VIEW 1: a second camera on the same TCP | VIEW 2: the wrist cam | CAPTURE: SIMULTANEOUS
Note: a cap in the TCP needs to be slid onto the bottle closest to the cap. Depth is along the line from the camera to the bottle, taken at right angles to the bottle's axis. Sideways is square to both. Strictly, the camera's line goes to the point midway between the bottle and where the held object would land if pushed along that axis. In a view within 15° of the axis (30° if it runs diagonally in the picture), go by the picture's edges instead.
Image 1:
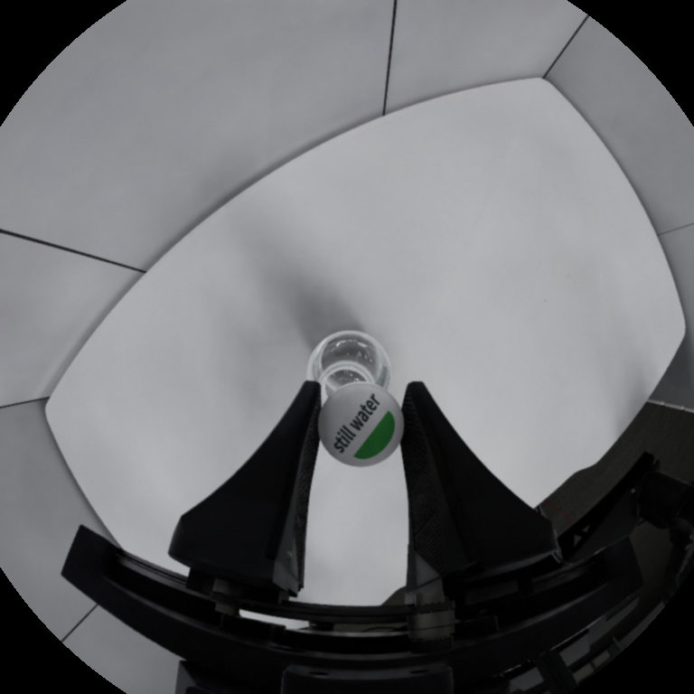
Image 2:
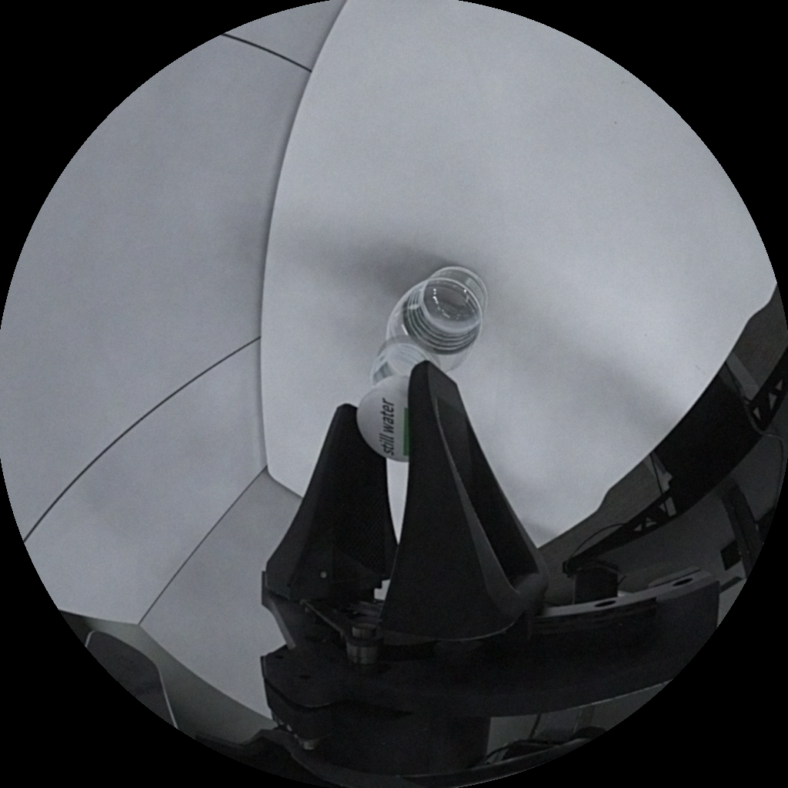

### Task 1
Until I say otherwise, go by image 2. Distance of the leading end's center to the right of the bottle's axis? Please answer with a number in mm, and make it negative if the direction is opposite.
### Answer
+9.8
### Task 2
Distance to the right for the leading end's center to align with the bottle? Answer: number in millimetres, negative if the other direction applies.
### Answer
-9.8
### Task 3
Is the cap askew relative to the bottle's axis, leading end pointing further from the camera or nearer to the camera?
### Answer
Further
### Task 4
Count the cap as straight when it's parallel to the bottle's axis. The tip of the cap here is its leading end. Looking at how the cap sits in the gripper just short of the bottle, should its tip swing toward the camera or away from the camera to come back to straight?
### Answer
Its tip should swing 3.1° toward the camera.
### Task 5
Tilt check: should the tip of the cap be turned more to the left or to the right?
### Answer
left
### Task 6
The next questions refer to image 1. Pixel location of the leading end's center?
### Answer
(360, 421)
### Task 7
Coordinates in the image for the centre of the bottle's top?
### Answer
(345, 394)
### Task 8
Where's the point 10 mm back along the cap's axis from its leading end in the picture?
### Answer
(361, 425)
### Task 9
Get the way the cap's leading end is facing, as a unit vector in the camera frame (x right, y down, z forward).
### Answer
[0.03, 0.10, 0.99]
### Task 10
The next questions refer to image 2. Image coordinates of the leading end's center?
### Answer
(406, 412)
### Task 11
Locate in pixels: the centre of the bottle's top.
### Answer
(395, 384)
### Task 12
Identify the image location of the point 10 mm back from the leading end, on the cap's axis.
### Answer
(395, 426)
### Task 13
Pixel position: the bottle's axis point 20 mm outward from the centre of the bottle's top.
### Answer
(376, 411)
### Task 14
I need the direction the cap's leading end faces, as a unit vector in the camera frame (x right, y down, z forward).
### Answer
[0.43, -0.42, 0.80]
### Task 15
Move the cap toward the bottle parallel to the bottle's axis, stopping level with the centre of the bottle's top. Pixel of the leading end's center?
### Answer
(416, 393)
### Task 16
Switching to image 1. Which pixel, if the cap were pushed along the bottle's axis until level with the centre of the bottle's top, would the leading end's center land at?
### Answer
(360, 411)
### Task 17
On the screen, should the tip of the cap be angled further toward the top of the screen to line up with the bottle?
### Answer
Yes
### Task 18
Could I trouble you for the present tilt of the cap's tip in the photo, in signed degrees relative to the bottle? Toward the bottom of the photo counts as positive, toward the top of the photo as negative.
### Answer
+7.5°
